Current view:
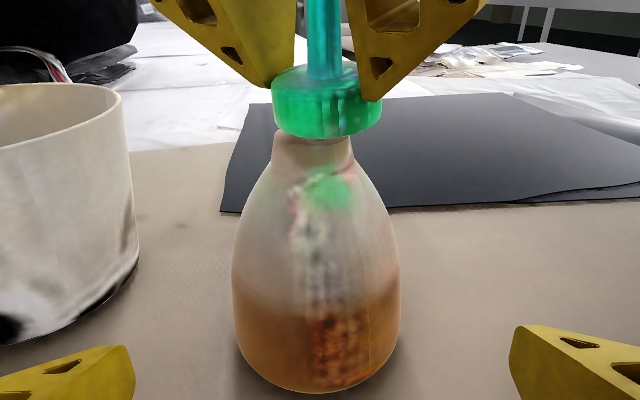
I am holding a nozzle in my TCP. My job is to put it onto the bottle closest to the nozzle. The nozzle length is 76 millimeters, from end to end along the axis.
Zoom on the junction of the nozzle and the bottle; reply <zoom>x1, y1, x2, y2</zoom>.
<zoom>220, 0, 490, 270</zoom>
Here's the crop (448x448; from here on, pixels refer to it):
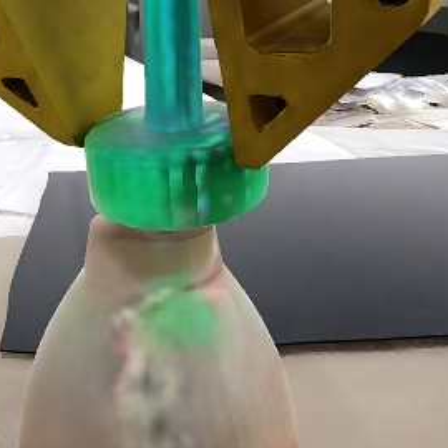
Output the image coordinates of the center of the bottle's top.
(152,221)
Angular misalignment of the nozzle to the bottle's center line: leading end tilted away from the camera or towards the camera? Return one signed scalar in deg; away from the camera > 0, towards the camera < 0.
6
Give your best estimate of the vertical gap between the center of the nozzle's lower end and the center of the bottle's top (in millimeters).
7 mm
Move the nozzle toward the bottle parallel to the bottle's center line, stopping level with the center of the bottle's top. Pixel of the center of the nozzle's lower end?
(179,229)
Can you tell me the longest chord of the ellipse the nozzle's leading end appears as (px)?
177 px
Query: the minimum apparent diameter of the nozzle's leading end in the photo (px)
72 px
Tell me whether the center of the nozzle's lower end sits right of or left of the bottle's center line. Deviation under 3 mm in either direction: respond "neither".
right
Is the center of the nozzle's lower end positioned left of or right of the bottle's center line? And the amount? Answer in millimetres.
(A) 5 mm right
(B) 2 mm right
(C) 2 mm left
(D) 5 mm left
A
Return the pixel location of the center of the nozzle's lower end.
(178,193)
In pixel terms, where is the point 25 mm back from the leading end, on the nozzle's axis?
(168,45)
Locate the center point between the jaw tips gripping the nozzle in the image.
(173,148)
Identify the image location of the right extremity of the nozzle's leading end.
(267,186)
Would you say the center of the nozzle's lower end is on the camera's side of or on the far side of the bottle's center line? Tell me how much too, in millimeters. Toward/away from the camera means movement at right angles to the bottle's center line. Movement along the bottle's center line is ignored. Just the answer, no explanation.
camera's side, 5 mm
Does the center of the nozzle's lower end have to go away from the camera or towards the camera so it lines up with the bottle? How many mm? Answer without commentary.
away, 5 mm
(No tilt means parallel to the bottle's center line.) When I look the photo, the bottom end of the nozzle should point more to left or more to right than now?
left
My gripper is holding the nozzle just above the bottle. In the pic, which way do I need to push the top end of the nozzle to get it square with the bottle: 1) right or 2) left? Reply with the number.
1
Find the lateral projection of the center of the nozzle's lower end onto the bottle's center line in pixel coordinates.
(151,185)
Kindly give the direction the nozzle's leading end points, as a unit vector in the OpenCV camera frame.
[0.08, 0.81, 0.58]
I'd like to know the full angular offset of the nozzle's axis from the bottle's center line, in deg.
7°
